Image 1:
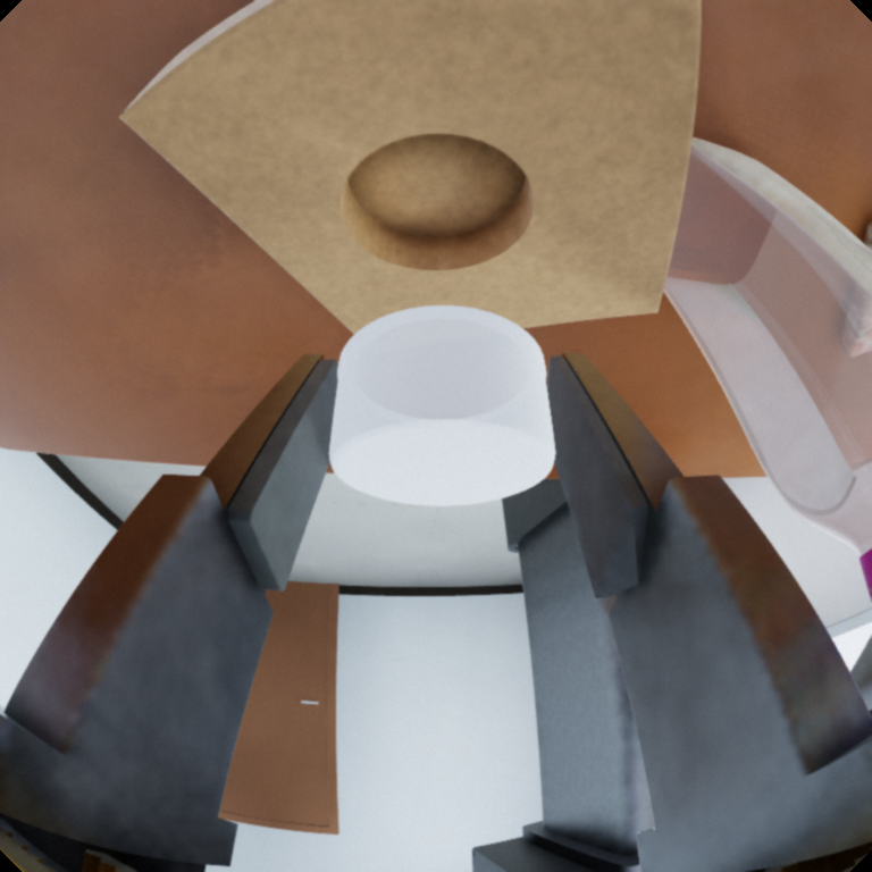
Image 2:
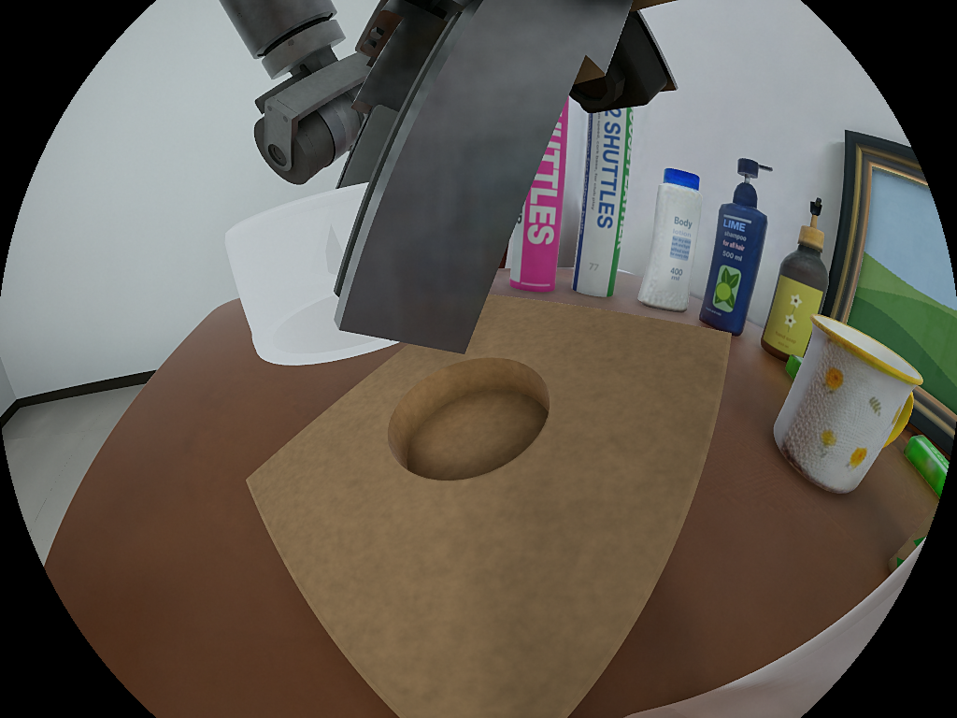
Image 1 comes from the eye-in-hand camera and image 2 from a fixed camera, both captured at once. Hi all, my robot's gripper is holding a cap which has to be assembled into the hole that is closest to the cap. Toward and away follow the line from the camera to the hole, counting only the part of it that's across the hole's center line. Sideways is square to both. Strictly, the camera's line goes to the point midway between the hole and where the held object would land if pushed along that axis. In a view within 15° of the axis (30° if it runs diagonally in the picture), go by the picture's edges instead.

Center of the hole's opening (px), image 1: [437, 212]
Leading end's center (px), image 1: [441, 377]
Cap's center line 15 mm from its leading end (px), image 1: [442, 447]
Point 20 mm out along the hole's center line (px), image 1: [438, 284]
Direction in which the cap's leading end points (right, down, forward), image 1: [0.00, -0.89, 0.45]
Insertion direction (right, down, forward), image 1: [-0.01, -0.96, 0.28]
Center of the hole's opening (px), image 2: [464, 409]
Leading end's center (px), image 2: [360, 308]
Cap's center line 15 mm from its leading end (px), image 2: [341, 227]
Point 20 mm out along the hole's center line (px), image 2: [437, 341]
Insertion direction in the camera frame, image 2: [0.26, 0.79, 0.55]
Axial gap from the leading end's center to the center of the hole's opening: 34.1 mm
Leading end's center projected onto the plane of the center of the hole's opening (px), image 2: [425, 434]
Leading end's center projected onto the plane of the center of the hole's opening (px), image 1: [439, 246]

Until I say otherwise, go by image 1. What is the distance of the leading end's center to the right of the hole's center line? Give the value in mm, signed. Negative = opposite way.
0.3

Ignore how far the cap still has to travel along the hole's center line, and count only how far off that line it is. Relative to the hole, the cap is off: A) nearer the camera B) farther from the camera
B

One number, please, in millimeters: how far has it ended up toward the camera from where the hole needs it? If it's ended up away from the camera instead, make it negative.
-11.5 mm

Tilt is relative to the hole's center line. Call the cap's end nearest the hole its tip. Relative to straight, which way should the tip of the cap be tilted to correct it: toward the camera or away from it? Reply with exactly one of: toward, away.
toward

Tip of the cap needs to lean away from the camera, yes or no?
No

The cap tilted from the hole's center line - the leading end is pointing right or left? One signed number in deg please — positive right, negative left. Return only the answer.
0

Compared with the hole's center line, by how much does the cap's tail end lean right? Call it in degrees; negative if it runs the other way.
0
